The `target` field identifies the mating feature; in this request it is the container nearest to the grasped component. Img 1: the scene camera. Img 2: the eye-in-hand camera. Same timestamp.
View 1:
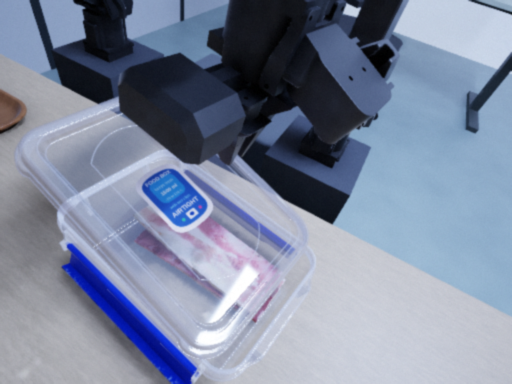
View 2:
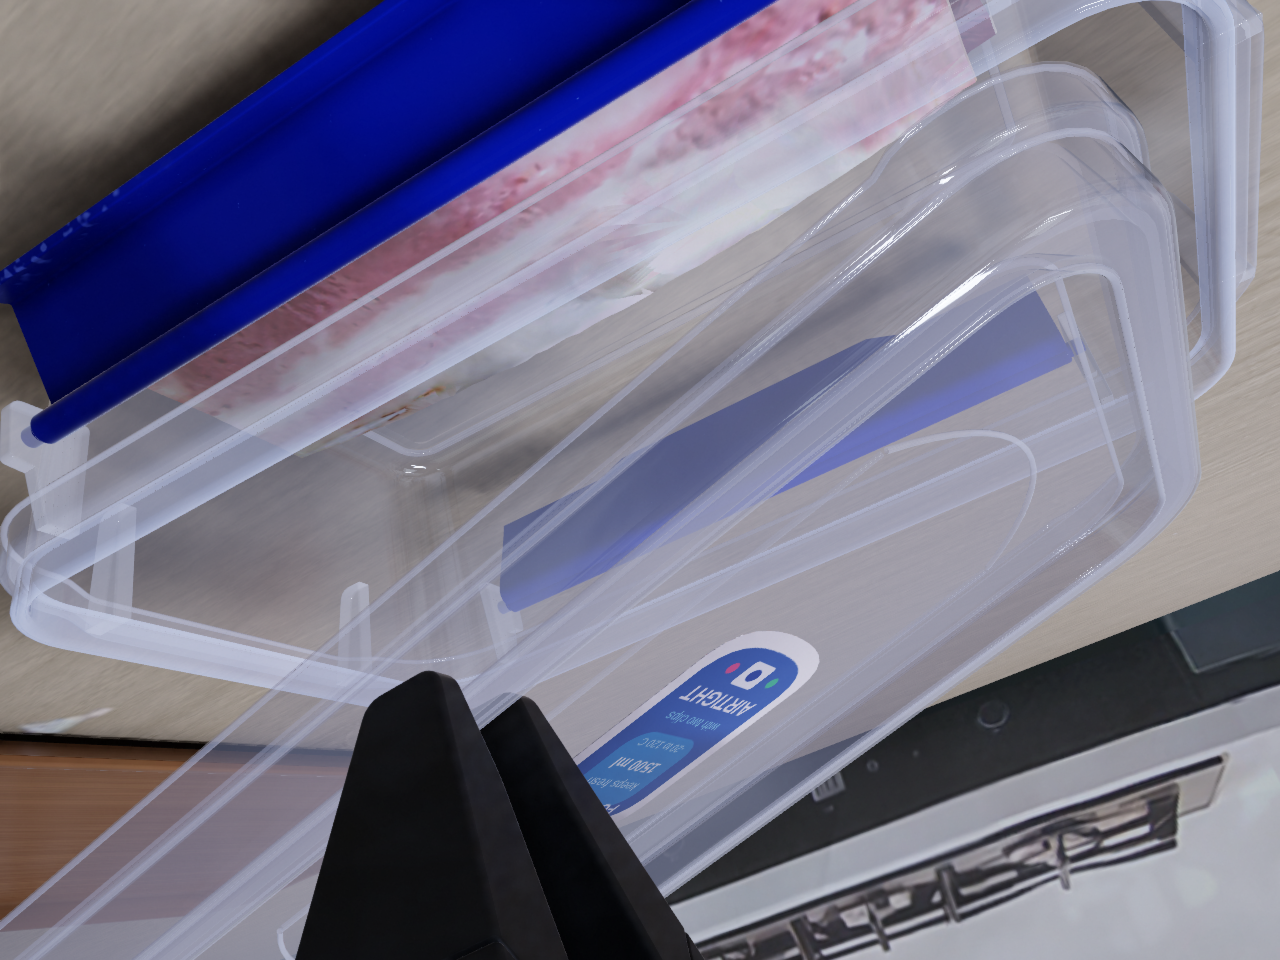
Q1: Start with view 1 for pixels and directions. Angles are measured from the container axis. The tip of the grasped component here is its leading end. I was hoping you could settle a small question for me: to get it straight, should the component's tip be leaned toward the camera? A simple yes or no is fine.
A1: Yes
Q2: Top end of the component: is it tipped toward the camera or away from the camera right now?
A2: toward
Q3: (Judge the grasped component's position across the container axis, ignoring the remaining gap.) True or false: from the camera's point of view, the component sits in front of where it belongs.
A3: False
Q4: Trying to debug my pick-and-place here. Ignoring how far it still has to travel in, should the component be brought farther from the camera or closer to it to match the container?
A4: Closer
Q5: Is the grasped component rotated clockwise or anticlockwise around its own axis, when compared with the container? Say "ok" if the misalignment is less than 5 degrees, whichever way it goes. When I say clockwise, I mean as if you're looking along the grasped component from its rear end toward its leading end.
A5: ok
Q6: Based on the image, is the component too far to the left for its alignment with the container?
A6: Yes
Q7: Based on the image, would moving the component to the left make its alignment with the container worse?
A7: Yes
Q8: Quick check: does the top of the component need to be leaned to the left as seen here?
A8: Yes.
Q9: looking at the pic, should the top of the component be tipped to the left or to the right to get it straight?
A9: left
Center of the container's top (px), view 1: (190,233)
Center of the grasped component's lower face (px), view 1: (177,201)
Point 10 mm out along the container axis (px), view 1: (190,227)
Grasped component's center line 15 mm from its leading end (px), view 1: (181,192)
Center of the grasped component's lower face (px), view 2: (637,682)
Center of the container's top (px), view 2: (668,496)
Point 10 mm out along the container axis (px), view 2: (683,545)
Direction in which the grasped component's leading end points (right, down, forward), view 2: [-0.47, -0.72, 0.51]
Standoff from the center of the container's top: 30.4 mm
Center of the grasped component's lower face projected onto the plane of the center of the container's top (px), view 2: (598,529)
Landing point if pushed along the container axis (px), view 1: (177,223)
